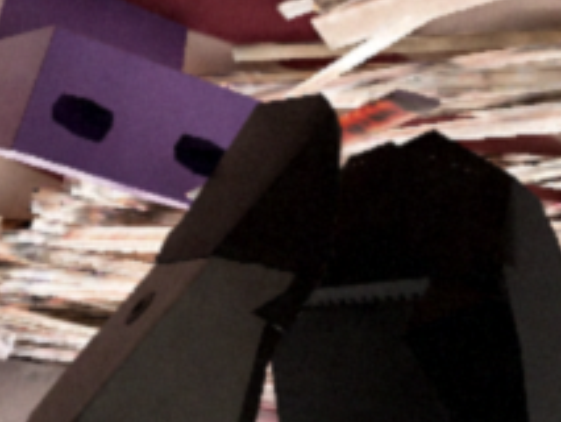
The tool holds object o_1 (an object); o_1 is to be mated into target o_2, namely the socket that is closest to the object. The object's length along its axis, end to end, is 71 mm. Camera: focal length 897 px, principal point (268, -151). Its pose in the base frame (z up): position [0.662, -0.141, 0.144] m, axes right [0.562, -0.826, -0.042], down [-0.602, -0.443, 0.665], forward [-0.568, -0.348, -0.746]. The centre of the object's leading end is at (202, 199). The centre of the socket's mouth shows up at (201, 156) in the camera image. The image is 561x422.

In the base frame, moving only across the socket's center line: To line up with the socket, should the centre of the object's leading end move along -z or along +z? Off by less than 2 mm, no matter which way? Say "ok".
-z
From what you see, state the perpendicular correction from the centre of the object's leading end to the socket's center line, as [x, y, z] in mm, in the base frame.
[3.1, 2.5, -6.2]
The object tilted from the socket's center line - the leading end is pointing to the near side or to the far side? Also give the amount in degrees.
Far side, 6°
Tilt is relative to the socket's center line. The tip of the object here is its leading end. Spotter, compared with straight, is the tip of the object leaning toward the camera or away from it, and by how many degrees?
Away from the camera, 6°
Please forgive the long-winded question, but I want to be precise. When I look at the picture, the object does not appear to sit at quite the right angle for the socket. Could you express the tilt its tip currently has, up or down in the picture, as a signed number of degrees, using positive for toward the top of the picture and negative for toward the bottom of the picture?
-13°
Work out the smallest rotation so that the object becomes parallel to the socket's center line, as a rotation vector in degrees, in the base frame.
[4, -12, -7]
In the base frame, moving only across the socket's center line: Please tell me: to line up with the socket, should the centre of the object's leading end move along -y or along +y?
+y
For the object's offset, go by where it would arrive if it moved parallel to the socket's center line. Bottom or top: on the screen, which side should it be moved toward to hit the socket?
top
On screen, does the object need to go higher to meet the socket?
Yes
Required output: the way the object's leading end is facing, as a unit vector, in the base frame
[-0.96, -0.13, -0.24]
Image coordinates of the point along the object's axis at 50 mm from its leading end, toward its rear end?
(333, 136)
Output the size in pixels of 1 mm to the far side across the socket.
4.9
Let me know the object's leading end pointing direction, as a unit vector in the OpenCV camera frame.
[-0.42, 0.48, 0.77]
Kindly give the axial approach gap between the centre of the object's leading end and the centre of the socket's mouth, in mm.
0.8 mm
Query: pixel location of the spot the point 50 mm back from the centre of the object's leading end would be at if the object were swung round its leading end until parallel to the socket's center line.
(358, 233)
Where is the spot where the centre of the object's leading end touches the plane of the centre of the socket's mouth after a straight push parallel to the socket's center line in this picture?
(200, 199)
